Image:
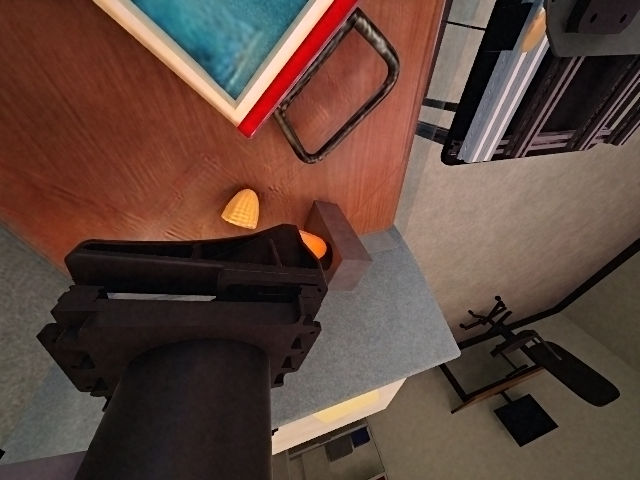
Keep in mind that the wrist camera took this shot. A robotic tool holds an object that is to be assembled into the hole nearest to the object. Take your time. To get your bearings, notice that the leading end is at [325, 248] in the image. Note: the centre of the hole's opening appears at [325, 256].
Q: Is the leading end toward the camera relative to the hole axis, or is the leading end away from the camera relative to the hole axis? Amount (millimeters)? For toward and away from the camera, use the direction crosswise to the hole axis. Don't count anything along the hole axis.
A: toward, 3.9 mm

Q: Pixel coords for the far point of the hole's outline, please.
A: [319, 255]

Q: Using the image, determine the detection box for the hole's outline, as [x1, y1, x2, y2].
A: [319, 241, 332, 270]

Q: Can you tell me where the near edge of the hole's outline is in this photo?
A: [332, 256]

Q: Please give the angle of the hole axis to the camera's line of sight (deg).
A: 63.0°

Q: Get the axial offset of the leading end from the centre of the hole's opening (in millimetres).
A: 2.7 mm

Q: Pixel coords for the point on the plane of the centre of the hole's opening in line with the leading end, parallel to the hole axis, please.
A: [327, 248]

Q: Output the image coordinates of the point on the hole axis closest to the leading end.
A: [323, 256]

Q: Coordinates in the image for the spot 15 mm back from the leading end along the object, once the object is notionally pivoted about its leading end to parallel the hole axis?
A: [311, 247]
